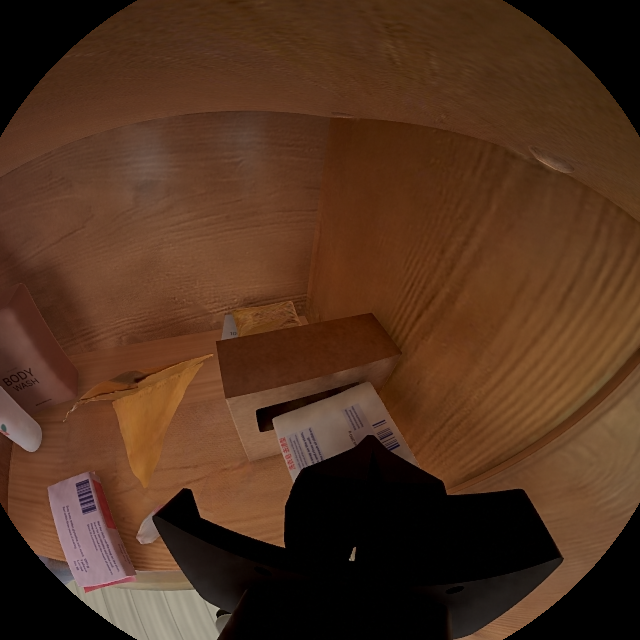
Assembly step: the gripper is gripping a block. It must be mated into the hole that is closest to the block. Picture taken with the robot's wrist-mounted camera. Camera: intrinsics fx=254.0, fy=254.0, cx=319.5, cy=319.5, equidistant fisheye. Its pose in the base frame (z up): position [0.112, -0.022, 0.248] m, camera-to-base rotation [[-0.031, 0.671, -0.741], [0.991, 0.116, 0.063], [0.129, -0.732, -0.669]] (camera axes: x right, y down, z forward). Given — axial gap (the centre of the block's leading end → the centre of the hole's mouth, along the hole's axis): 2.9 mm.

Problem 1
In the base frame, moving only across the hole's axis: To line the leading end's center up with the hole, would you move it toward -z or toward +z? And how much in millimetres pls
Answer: +z, 2 mm
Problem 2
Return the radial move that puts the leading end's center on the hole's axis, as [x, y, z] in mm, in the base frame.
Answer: [4.2, -9.5, 1.6]
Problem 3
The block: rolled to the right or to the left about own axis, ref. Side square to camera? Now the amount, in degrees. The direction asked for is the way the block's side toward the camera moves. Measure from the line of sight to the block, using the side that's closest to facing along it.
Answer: Right, 5 degrees
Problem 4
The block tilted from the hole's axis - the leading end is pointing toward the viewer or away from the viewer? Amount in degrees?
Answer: Away, 2 degrees
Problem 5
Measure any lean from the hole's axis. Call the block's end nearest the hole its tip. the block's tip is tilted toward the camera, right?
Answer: no
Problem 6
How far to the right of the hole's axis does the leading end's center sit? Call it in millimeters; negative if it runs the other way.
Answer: +9
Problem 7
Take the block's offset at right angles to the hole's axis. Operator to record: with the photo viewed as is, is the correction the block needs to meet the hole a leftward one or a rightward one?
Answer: Leftward
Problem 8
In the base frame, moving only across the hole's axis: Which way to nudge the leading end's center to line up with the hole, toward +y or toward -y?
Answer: -y
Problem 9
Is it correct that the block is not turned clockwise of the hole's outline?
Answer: Yes
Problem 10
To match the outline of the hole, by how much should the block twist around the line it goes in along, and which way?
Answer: Clockwise, 13°.
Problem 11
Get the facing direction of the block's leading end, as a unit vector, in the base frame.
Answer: [-0.92, -0.39, -0.04]
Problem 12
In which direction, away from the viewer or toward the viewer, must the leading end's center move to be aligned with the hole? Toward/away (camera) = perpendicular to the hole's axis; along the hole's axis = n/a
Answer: Toward
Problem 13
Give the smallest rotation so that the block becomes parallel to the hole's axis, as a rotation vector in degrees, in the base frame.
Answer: [-1, 2, 1]
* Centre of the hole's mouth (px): (308, 409)
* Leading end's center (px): (322, 409)
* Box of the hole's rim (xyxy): [254, 380, 360, 433]
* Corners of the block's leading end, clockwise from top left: (270, 416), (367, 378), (365, 402), (283, 434)
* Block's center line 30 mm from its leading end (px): (339, 445)
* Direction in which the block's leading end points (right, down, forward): [-0.37, -0.64, 0.68]
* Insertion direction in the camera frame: [-0.38, -0.66, 0.65]
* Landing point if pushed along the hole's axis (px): (321, 406)
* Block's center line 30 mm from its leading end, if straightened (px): (340, 446)
